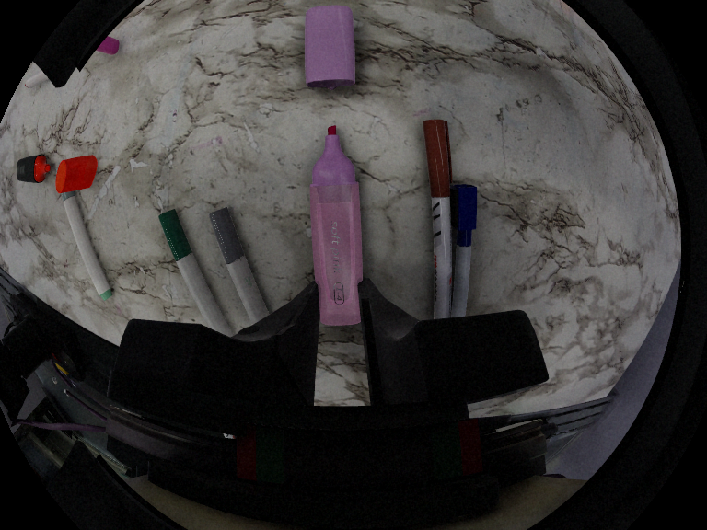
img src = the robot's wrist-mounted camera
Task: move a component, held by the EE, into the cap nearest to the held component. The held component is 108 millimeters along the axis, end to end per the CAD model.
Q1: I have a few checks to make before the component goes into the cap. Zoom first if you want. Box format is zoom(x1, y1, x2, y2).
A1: zoom(250, 30, 400, 180)
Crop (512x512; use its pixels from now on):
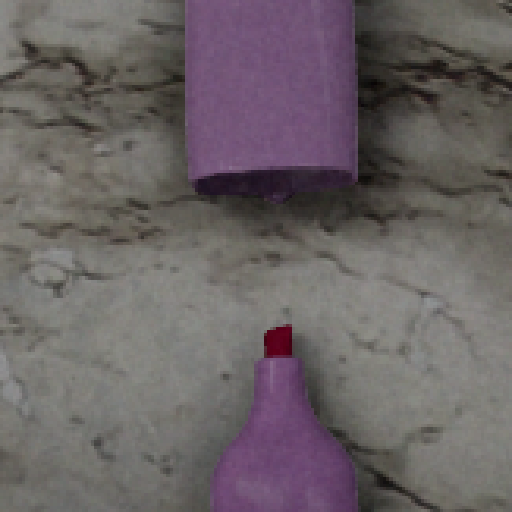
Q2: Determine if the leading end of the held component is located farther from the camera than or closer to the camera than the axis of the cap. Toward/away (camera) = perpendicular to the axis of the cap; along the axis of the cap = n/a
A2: Farther
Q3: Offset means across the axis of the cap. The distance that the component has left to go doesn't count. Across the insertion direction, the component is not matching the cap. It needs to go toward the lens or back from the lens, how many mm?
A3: Toward the lens, 6.3 mm.
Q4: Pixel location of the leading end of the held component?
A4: (277,324)
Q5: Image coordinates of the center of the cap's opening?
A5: (274,181)
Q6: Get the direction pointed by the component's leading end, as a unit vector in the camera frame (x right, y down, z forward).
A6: [-0.04, -0.95, -0.30]
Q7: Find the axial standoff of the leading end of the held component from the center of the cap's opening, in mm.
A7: 21.1 mm
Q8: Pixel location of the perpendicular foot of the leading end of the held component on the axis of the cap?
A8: (279,319)
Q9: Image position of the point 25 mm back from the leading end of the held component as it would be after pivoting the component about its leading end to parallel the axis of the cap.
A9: (284,485)
